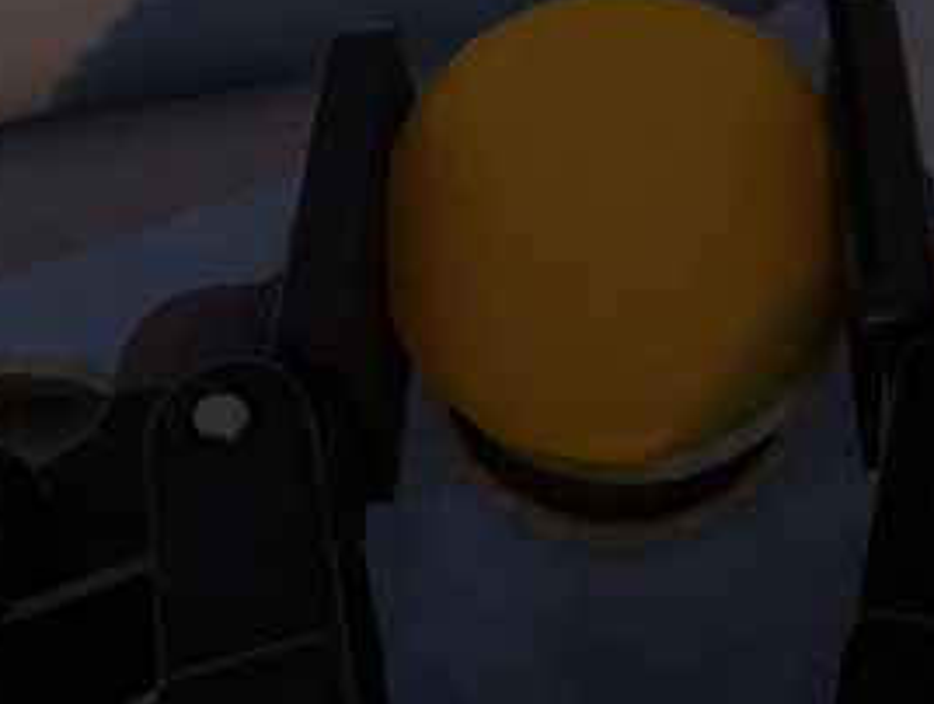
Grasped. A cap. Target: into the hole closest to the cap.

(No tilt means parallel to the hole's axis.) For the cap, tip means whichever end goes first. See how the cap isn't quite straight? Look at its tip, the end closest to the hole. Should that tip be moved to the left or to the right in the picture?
Left
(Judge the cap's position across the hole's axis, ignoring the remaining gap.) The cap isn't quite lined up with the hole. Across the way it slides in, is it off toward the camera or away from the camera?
toward
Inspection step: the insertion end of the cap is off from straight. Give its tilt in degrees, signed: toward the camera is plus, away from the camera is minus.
-5.3°
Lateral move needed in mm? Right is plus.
-1.7 mm
